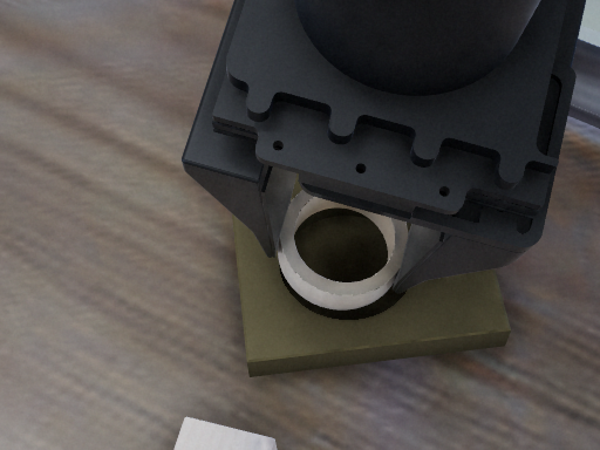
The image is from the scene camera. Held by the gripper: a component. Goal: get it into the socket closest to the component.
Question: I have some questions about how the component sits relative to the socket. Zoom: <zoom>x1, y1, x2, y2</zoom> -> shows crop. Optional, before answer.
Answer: <zoom>150, 120, 410, 380</zoom>
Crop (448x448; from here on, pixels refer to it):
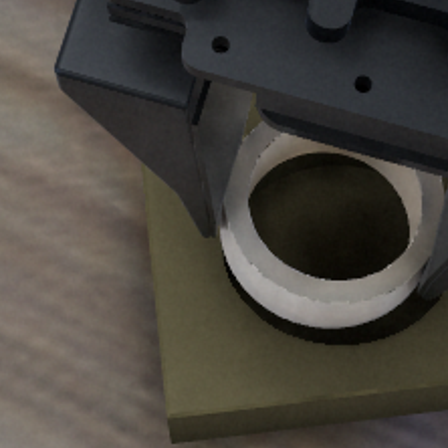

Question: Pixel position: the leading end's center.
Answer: (326, 228)

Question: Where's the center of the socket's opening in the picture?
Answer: (339, 239)

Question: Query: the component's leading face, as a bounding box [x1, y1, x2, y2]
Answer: [220, 132, 432, 328]

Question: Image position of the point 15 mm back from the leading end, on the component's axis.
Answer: (335, 198)

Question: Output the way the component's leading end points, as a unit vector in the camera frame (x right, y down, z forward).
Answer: [-0.07, 0.40, 0.91]

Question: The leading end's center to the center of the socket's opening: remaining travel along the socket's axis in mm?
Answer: 4.1 mm

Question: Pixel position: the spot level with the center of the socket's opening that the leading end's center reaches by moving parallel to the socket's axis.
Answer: (326, 238)

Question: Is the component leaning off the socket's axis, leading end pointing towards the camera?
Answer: No

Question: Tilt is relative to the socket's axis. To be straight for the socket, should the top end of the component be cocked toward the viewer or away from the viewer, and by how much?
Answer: Away from the viewer, 8.2°

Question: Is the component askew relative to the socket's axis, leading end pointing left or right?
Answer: Left

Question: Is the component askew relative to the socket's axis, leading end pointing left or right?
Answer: Left

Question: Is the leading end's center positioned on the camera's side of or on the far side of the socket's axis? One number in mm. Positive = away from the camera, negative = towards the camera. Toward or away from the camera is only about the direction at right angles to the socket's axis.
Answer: 0.2
